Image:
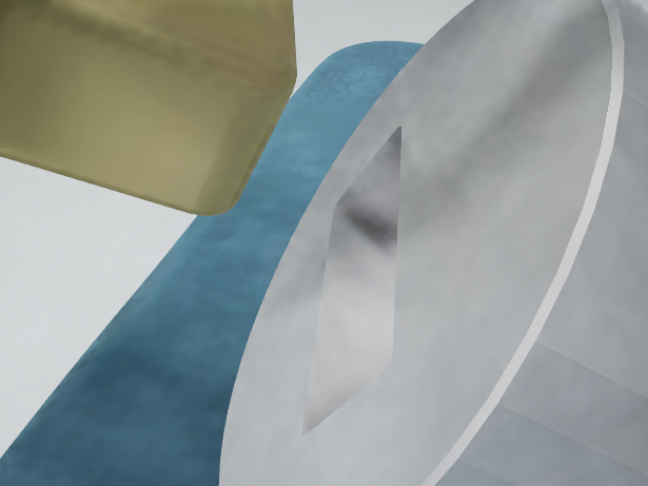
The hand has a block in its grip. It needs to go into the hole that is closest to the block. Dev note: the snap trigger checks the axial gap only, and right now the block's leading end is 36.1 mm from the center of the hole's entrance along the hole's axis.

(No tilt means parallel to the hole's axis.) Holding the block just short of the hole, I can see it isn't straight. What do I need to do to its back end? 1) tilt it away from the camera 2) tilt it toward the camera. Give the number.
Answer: 1
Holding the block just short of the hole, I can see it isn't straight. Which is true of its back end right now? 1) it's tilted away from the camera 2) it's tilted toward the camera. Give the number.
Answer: 2
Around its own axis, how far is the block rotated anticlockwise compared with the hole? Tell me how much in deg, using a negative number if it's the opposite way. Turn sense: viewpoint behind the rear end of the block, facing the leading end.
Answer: 3
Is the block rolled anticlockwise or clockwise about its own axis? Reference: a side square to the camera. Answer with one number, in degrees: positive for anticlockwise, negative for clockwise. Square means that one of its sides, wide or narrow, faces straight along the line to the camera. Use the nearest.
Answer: -27
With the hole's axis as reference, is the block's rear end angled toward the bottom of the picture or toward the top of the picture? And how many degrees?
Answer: 8° down
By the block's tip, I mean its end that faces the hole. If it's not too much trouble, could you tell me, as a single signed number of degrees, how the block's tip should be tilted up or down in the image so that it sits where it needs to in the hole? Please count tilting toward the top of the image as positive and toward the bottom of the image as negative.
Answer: -8°
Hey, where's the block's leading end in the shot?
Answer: (268, 65)
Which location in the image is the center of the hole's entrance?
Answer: (356, 265)
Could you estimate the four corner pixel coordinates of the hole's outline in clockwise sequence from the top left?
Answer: (402, 121), (392, 364), (300, 439), (334, 205)
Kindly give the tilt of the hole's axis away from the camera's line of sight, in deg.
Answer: 70
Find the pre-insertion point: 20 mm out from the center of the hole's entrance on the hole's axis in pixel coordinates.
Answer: (276, 225)
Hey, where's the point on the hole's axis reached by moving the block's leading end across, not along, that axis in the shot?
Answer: (208, 190)
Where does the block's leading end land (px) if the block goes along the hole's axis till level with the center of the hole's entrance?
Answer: (414, 148)
